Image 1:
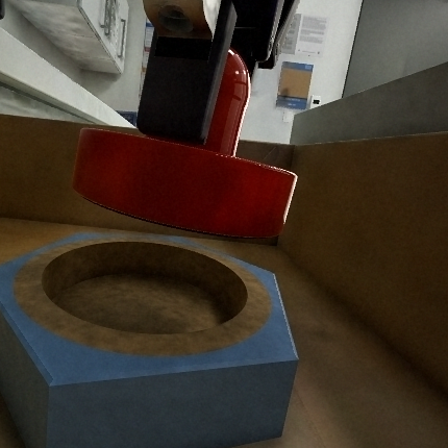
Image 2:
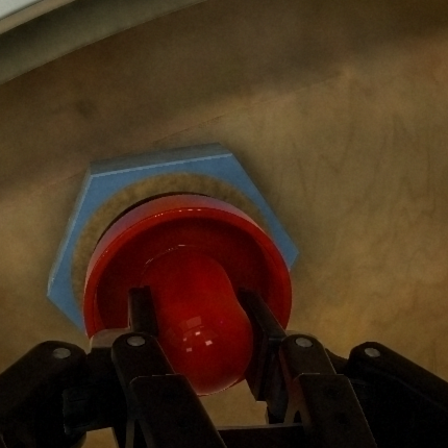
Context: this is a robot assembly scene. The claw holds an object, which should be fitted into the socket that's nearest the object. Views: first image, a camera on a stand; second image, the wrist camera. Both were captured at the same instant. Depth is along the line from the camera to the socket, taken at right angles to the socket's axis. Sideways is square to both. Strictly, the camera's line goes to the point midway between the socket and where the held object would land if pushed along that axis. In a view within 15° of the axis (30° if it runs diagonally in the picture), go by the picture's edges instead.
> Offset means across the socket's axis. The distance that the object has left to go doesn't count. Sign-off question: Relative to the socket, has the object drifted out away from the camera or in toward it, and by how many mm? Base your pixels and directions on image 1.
In toward the camera, 1 mm
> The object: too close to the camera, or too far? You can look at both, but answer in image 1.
Too close
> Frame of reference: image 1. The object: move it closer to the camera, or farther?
Farther
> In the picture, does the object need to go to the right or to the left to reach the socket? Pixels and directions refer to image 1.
It needs to go to the left.
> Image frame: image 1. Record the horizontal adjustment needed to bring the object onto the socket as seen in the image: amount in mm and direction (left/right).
8 mm left
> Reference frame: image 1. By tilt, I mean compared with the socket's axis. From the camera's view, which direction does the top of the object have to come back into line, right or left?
Left
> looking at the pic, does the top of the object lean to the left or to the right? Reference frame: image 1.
right
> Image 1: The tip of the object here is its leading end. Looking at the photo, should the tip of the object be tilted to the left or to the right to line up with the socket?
To the right.
